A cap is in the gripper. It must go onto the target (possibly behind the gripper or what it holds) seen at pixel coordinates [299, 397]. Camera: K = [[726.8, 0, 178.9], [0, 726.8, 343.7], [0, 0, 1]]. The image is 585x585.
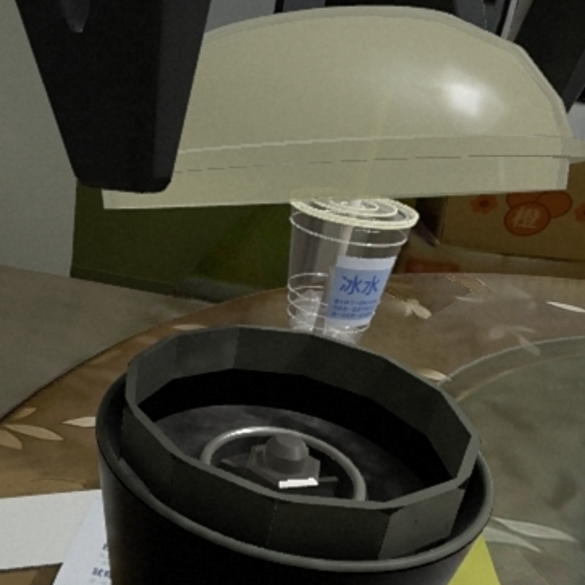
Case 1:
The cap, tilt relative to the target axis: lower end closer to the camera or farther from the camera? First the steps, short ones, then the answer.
If it were straight, the cap would be seen about 78° from end-on
It's seen about 90° from end-on
Its top leans 90 - 78 = 12° farther from the camera, so its lower end points closer to the camera
So: Closer
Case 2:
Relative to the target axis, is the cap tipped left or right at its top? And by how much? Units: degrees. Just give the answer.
Left, 12°
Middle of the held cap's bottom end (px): [321, 200]
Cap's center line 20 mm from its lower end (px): [320, 30]
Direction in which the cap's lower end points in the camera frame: [0.04, 0.98, 0.18]
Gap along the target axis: 29.6 mm
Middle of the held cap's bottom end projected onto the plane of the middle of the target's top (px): [279, 404]
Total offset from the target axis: 4.3 mm
